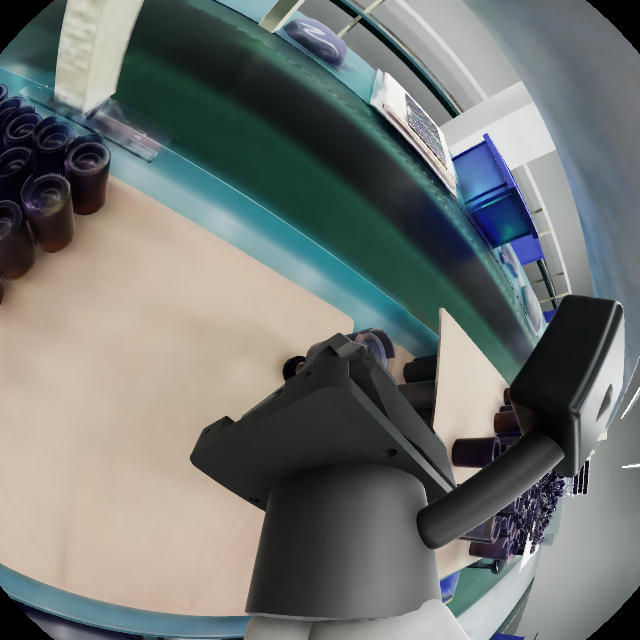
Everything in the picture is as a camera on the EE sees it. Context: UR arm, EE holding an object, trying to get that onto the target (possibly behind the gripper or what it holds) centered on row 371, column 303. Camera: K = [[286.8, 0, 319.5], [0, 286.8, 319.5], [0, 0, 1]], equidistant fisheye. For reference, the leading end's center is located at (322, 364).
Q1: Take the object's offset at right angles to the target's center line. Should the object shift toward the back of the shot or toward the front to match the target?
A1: Toward the back
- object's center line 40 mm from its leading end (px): (367, 356)
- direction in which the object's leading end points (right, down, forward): [-0.64, 0.23, 0.74]
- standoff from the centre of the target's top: 27 mm
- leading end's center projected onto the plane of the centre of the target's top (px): (300, 368)
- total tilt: 1°
